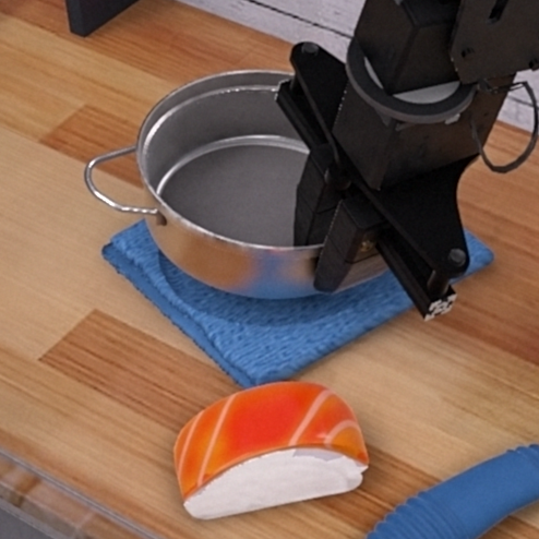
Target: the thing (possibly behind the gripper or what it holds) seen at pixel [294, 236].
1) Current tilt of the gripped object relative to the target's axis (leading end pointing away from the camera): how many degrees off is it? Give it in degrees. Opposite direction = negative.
4

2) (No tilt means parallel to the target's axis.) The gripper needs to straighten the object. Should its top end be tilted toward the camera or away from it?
away

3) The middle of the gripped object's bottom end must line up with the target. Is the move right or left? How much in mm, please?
11 mm right

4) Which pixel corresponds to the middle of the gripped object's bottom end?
(265, 216)

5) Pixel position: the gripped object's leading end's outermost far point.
(261, 139)

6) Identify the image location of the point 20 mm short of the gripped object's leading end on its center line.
(270, 177)

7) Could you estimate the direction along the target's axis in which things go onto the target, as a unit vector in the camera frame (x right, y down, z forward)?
[0.02, 0.79, 0.61]

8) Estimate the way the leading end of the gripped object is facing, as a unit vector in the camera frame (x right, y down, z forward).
[-0.14, 0.75, 0.65]

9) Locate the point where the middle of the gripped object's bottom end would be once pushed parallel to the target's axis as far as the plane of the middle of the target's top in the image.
(266, 237)

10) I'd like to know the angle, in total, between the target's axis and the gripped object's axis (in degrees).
10
